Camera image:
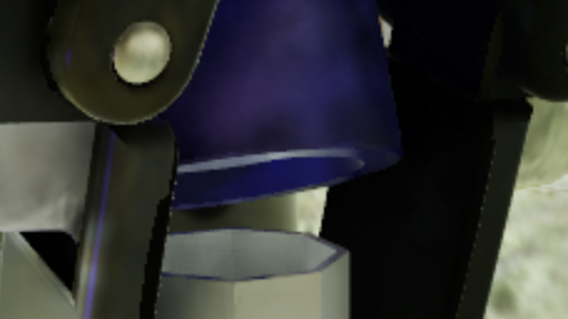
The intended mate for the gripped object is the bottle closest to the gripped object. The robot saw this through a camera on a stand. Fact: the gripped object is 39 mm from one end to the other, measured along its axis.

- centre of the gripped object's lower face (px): [232, 183]
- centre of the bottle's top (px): [233, 252]
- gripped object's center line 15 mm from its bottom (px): [212, 41]
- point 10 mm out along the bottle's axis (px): [232, 157]
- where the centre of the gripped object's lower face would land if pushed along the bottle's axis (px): [232, 253]
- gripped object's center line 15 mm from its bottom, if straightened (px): [230, 36]
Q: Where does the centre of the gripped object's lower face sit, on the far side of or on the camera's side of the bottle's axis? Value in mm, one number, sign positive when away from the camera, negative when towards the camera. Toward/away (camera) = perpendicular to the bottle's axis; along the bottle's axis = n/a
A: -0.5
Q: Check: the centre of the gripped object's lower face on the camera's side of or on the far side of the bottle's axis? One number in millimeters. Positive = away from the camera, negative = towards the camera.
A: -0.5
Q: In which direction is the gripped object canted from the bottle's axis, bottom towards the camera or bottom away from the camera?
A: towards
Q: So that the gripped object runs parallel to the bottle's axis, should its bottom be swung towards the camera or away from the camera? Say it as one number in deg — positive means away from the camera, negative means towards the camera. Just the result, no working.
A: 19
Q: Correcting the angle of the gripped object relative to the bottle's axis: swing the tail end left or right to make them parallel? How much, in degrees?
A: right, 7°
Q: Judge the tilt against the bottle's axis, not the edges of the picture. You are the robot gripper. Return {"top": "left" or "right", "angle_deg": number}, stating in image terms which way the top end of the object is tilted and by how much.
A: {"top": "left", "angle_deg": 7}
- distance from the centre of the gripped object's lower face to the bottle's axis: 0.5 mm
